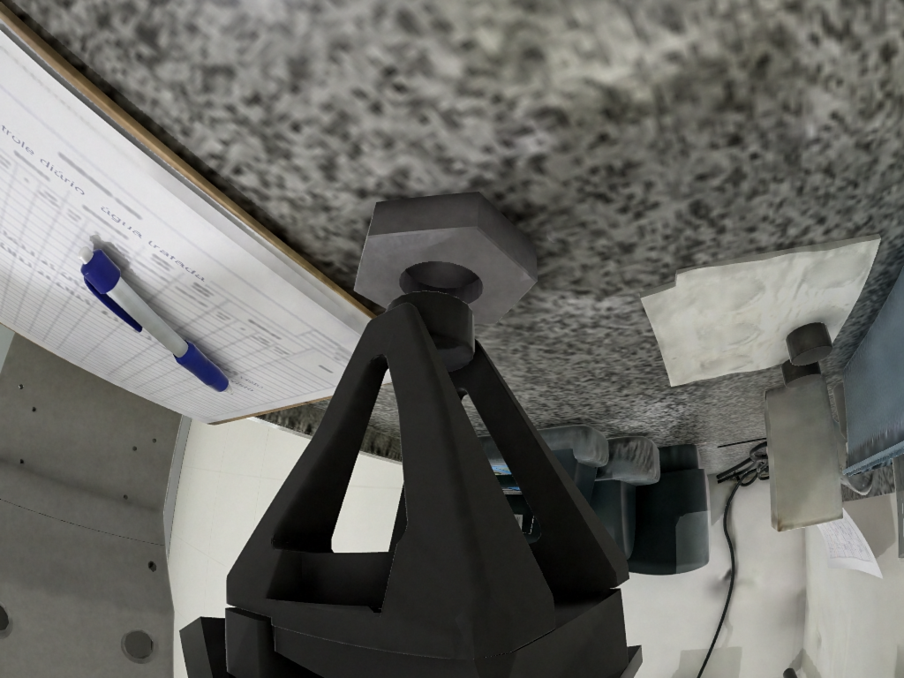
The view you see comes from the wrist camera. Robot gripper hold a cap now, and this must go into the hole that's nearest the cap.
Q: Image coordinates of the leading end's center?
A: [429, 314]
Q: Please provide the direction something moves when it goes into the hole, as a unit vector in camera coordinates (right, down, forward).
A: [0.07, -0.90, 0.44]
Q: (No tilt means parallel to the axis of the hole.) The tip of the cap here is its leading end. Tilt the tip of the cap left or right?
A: Right
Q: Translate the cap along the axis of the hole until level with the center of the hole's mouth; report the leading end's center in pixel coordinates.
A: [434, 271]
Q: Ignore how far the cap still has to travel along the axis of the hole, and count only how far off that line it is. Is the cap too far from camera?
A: No
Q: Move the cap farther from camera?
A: Yes
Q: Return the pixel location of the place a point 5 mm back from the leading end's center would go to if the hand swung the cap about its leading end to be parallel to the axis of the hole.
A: [427, 330]
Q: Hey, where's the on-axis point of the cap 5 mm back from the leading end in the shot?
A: [428, 330]
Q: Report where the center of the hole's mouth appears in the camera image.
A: [441, 286]
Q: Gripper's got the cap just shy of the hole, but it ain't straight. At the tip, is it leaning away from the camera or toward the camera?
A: Away
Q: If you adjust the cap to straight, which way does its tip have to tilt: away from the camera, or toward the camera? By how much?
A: Toward the camera, 3 degrees
